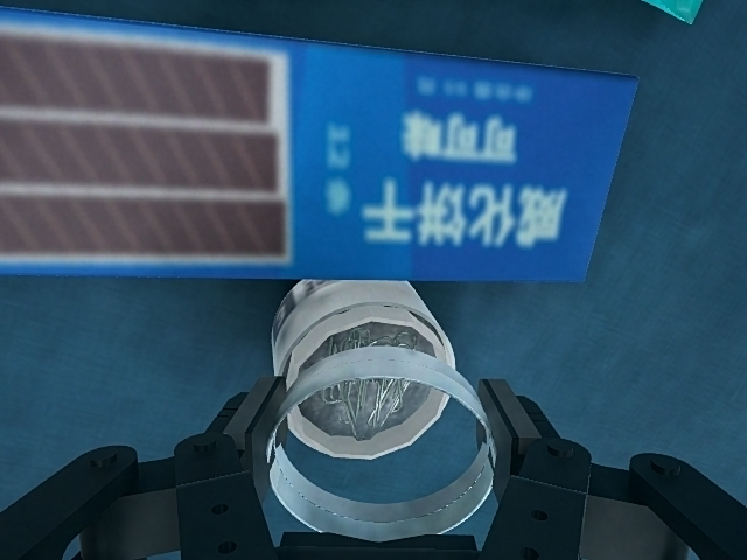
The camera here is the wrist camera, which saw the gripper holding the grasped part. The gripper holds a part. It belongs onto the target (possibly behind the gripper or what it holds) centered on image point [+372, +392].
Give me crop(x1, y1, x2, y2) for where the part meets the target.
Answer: crop(160, 230, 490, 560)
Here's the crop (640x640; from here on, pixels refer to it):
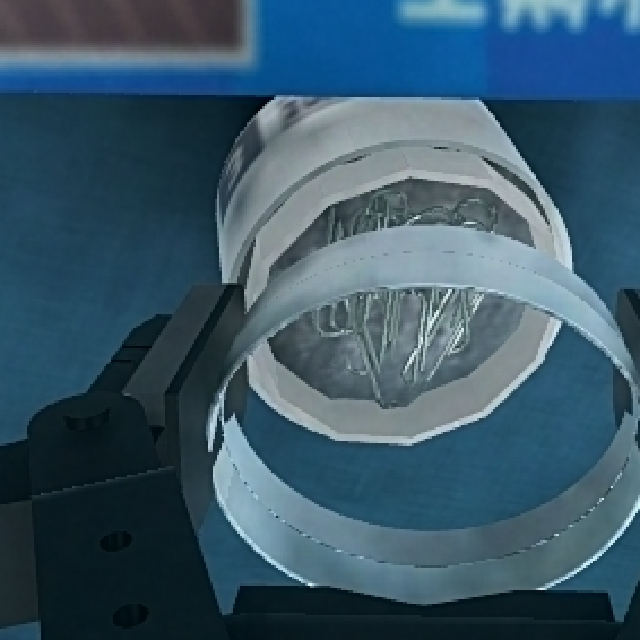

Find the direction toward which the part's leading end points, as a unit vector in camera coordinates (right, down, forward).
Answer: [0.02, -0.45, 0.89]

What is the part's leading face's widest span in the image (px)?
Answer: 400

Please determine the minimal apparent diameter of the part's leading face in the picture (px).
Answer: 304

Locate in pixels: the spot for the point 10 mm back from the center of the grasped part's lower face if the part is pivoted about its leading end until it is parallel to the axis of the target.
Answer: (445, 440)

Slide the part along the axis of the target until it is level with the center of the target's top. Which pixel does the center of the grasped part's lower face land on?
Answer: (407, 330)

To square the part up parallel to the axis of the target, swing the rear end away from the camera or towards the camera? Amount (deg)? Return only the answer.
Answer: 0 degrees

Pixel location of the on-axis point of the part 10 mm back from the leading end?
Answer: (428, 445)

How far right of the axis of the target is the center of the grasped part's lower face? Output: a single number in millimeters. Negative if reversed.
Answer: -1.4

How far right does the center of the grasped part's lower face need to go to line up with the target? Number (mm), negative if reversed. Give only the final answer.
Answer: 1.4

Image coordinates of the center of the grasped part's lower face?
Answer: (428, 391)

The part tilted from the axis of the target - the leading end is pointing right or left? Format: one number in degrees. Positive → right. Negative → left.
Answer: 14

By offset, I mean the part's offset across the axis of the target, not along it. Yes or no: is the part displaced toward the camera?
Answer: No

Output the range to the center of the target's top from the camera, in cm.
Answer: 15.8 cm

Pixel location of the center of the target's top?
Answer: (410, 315)
